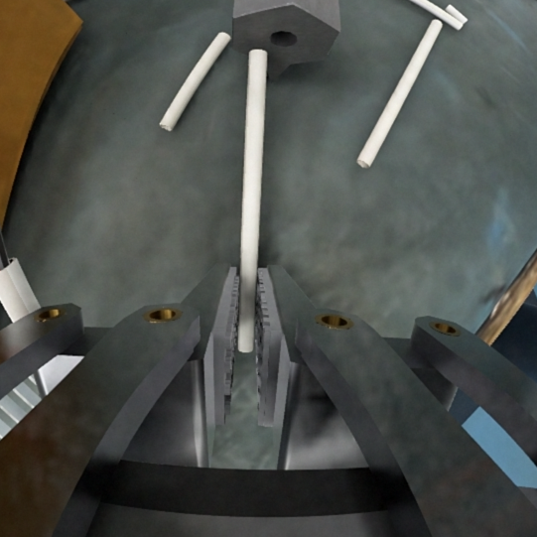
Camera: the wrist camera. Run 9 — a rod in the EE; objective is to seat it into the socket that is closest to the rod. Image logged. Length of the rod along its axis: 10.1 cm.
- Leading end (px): (258, 52)
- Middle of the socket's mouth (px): (283, 39)
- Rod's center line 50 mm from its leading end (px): (251, 202)
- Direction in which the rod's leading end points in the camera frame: [0.04, -0.88, -0.47]
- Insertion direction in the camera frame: [0.05, -0.96, -0.28]
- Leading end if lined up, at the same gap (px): (283, 48)
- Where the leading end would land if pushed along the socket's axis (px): (258, 43)

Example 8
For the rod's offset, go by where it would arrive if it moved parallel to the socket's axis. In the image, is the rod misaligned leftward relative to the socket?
Yes

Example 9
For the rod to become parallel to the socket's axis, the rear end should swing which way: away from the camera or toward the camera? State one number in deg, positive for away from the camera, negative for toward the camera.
-12

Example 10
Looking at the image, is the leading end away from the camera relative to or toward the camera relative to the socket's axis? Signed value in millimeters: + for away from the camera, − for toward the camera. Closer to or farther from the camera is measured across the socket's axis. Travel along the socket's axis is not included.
+3.2

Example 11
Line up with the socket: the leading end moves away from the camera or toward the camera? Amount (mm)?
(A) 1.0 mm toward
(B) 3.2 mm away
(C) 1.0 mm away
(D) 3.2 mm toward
D
